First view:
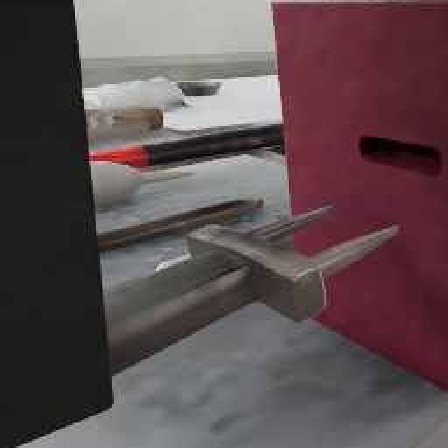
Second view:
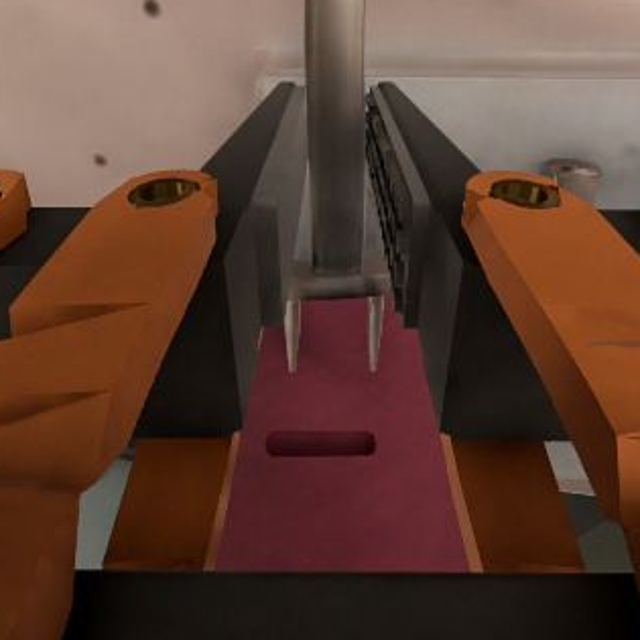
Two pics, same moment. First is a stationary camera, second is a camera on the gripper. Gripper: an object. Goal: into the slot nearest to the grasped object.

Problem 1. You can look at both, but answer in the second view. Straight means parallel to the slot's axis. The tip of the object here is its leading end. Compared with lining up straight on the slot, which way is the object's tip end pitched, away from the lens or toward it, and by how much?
Toward the lens, 7°

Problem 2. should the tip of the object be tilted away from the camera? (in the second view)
yes

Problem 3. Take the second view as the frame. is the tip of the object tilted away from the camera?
no

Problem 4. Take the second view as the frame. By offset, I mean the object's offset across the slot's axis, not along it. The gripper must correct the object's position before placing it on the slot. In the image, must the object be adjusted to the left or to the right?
To the left

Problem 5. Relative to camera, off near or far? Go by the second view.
Far

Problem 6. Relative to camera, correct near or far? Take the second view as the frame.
Near
